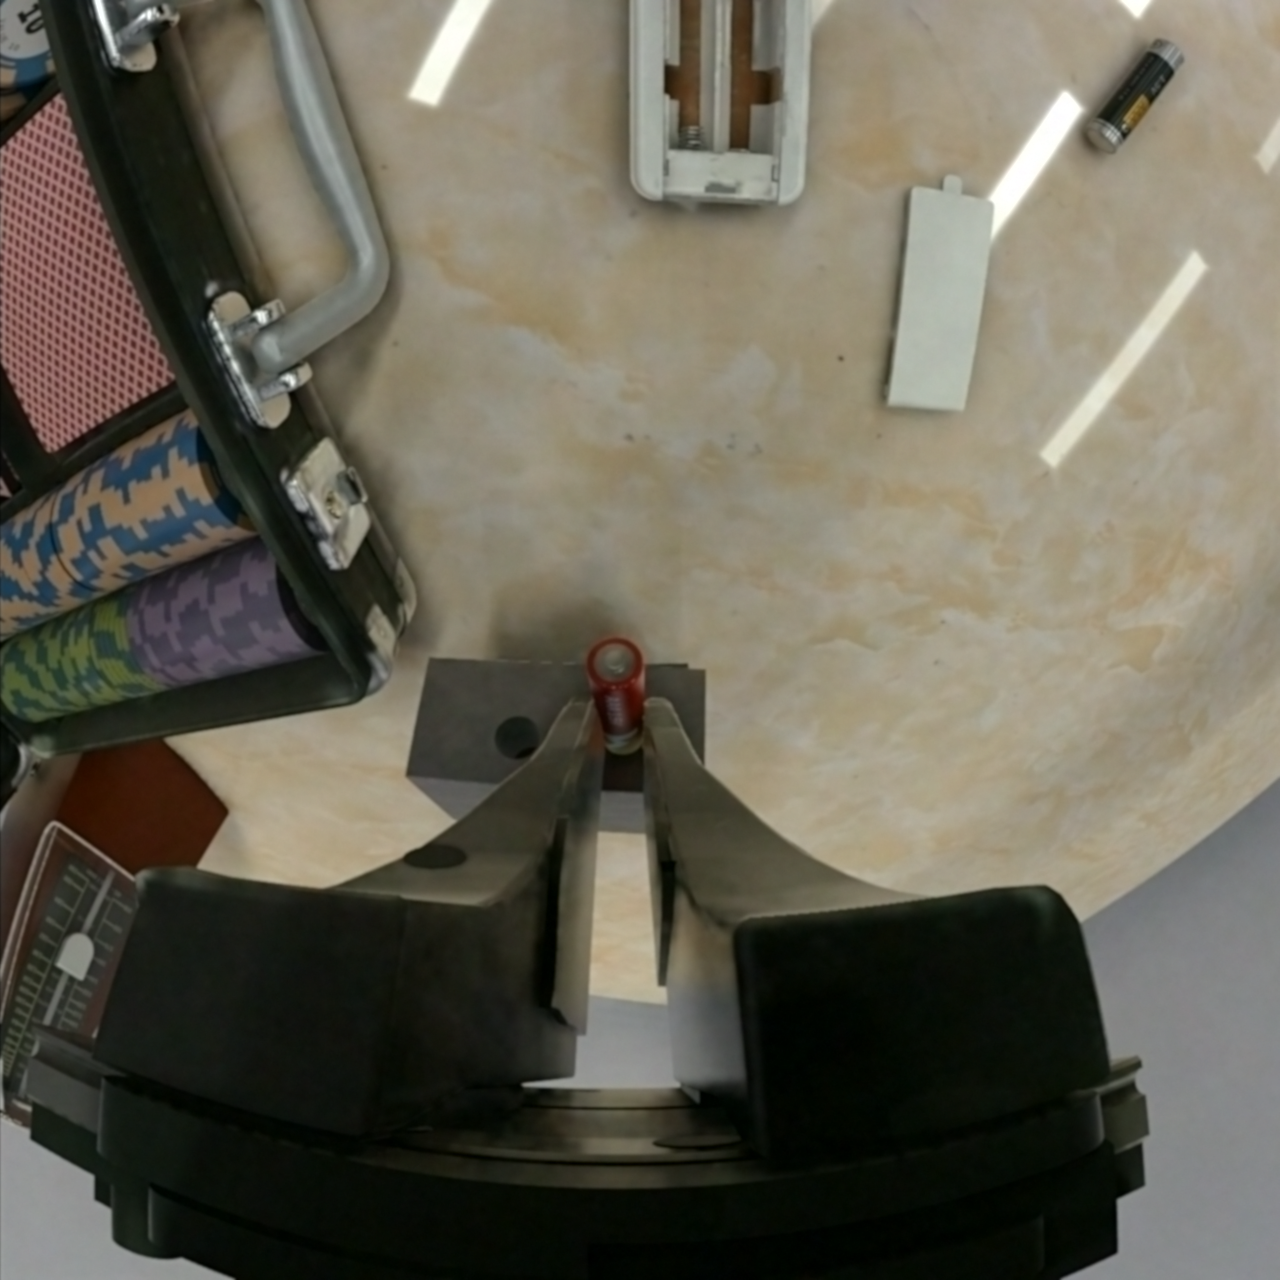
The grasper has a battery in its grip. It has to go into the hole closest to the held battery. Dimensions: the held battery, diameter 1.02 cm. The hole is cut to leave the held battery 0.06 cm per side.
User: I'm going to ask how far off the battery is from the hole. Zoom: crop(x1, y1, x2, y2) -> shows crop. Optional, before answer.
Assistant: crop(510, 610, 700, 800)
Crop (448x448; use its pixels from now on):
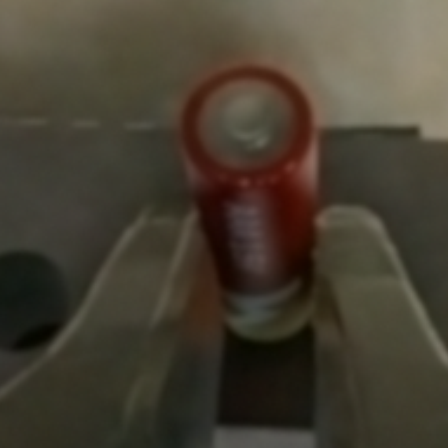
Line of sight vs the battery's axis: 17°
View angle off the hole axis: 20°
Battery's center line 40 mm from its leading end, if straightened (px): (246, 107)
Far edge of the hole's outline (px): (365, 267)

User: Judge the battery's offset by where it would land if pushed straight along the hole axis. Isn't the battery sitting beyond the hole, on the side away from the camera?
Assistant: Yes
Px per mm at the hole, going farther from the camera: 9.2
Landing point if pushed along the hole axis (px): (267, 304)

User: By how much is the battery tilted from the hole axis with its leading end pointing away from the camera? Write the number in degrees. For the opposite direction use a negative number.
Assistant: 4

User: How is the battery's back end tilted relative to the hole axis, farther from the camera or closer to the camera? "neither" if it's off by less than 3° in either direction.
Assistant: Closer

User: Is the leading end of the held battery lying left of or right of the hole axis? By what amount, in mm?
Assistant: Left, 10.2 mm

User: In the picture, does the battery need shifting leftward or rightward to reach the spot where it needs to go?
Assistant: It needs shifting rightward.
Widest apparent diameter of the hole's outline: 112 px
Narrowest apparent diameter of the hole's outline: 104 px

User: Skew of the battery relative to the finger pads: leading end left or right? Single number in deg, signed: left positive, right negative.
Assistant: 0
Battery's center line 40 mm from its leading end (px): (248, 139)
